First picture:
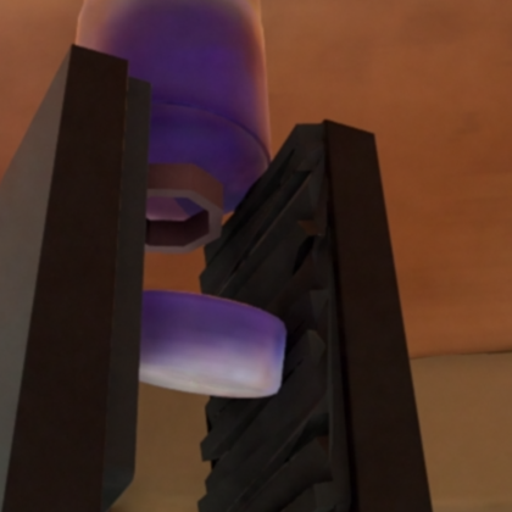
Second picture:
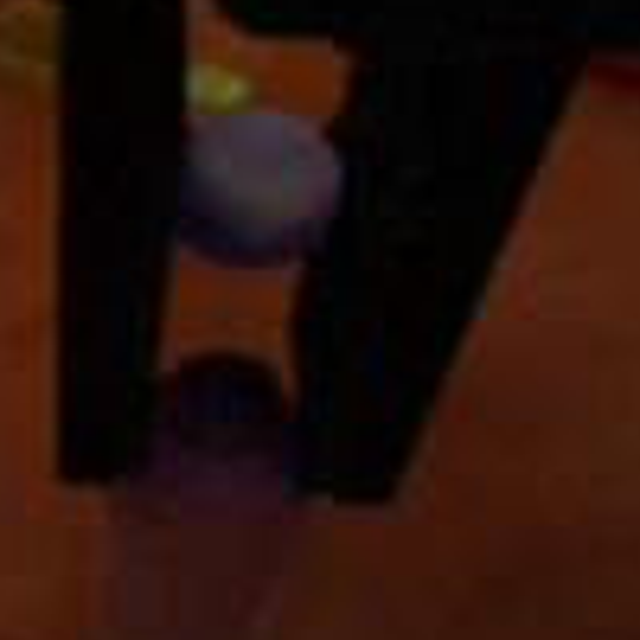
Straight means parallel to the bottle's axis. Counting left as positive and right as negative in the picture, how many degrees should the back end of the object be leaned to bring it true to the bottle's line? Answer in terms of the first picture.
-8°

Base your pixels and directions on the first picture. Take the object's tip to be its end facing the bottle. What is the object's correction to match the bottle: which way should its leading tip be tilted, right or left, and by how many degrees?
Left, 8 degrees

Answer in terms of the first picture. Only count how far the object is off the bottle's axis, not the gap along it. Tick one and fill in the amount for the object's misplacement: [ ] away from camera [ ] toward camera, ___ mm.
Toward camera, 10 mm

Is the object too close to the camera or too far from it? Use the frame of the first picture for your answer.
Too close

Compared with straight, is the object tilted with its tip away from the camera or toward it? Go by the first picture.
It's tilted with its tip toward the camera.

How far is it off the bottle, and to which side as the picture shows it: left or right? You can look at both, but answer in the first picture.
4 mm to the right
